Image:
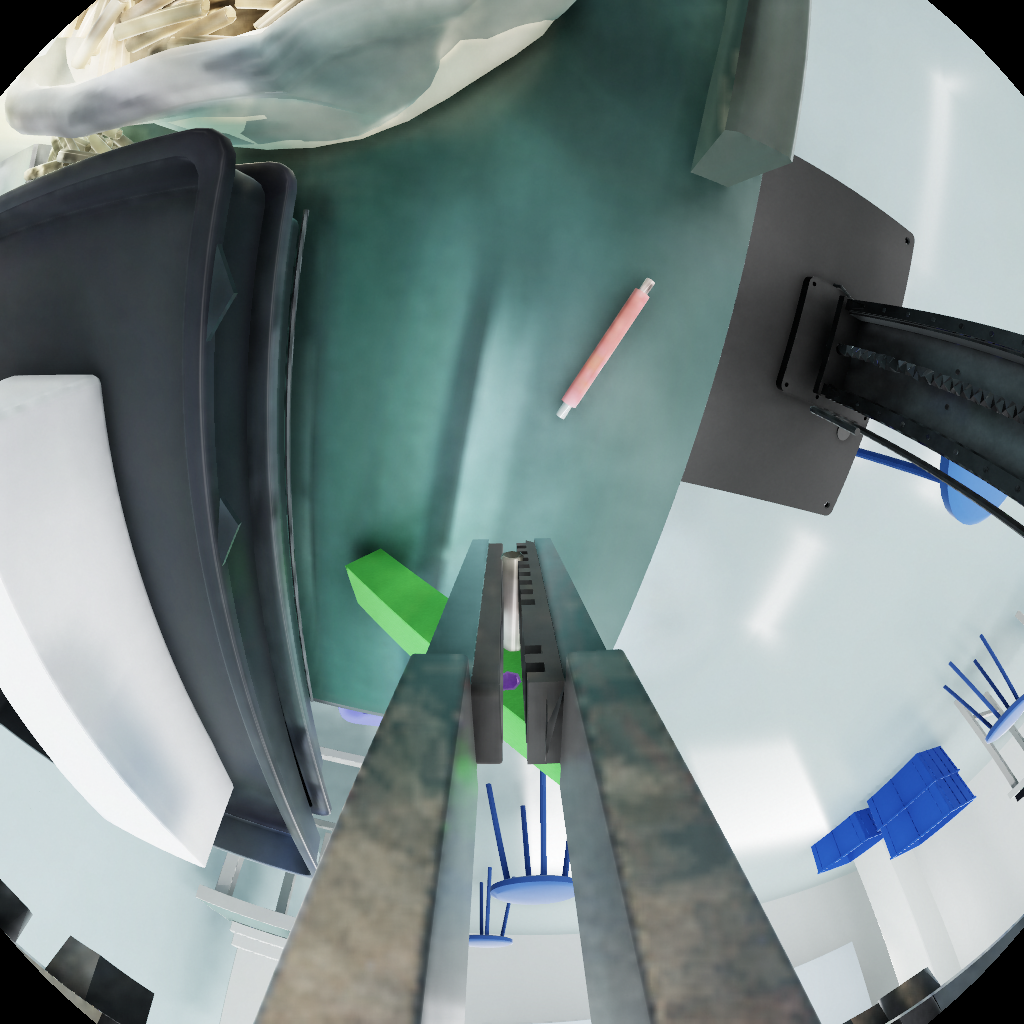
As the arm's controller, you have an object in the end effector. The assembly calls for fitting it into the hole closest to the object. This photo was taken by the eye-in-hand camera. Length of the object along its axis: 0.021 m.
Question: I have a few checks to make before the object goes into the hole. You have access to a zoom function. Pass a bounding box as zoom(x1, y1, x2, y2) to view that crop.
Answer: zoom(410, 520, 640, 750)
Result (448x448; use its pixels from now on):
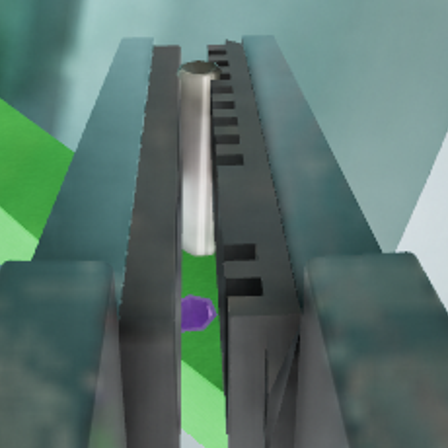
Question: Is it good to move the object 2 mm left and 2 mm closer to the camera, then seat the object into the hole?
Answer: Not yet. That move goes the wrong way. Tilt the object's rear end 6 deg left and 9 deg closer to the camera, pivoting on its leading end. Move the object 2 mm left and 2 mm farther from the camera. Then push it straight in.
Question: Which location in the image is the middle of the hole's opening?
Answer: (190, 313)
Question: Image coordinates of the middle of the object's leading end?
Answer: (201, 246)
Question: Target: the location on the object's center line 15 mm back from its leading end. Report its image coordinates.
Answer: (199, 122)
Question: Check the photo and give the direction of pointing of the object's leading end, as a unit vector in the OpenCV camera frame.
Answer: [0.01, 0.96, 0.29]
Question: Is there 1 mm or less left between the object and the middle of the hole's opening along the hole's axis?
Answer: No
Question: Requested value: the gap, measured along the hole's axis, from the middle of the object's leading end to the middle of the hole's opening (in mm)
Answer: 13
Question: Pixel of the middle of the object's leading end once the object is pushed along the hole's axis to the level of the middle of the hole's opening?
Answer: (213, 325)
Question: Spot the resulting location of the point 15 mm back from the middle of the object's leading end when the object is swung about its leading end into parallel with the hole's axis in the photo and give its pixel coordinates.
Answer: (185, 136)
